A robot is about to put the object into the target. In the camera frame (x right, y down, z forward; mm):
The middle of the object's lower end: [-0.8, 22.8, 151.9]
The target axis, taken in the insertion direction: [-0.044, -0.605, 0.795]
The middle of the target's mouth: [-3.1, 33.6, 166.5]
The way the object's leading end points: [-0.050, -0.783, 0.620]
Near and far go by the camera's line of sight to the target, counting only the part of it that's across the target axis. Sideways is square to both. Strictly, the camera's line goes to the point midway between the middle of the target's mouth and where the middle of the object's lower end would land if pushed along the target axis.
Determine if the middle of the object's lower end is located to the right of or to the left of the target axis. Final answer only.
right
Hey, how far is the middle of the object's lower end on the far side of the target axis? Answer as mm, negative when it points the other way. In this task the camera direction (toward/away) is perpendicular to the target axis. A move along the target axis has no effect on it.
-17.4
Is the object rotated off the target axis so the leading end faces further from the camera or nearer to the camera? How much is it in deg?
14 degrees nearer
